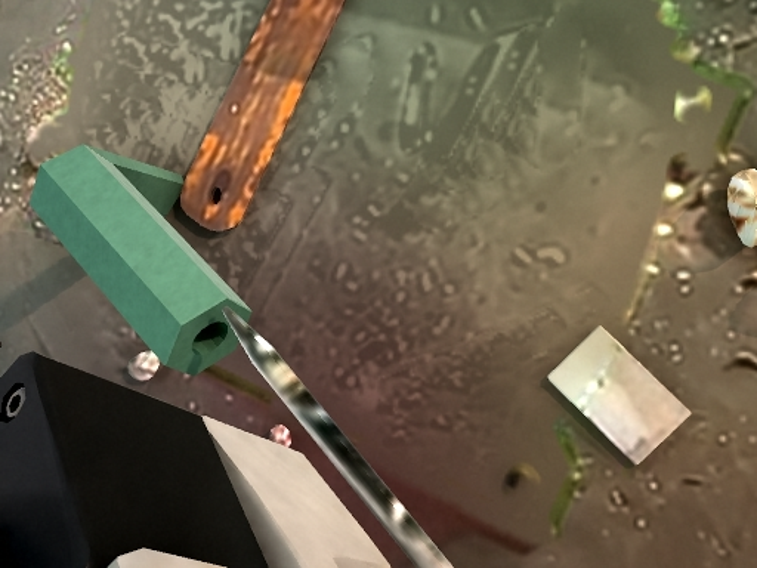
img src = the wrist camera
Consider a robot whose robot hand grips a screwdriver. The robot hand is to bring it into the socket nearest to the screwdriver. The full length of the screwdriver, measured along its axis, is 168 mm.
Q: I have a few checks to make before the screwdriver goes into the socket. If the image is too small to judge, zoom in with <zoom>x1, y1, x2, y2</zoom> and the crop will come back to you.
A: <zoom>100, 140, 340, 380</zoom>
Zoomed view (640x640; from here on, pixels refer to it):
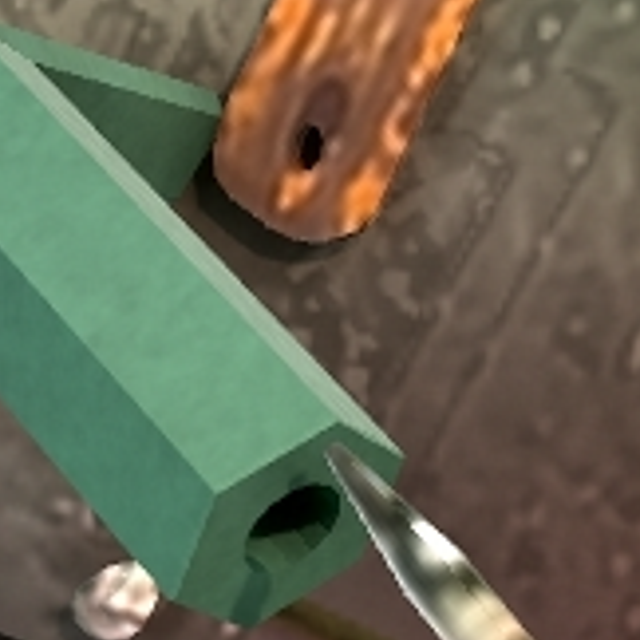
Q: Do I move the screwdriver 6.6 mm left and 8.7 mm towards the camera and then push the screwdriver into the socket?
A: Not yet. That move goes the wrong way. Swing the screwdriver's rear end 3° right and 7° towards the camera, pivoting on its leading end. Move the screwdriver 6.6 mm left and 8.7 mm away from the camera. Then slide it straight in.
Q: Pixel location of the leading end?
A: (332, 448)
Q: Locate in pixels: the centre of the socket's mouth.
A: (292, 528)
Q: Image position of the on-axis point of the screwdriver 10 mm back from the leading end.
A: (405, 538)
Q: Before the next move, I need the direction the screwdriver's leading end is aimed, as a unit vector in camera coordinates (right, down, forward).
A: [-0.63, -0.69, 0.36]
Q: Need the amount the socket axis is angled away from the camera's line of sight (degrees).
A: 58°
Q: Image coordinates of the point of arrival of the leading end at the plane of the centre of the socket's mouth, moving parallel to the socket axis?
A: (315, 430)
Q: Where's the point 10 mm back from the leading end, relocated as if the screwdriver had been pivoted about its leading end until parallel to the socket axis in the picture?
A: (406, 528)
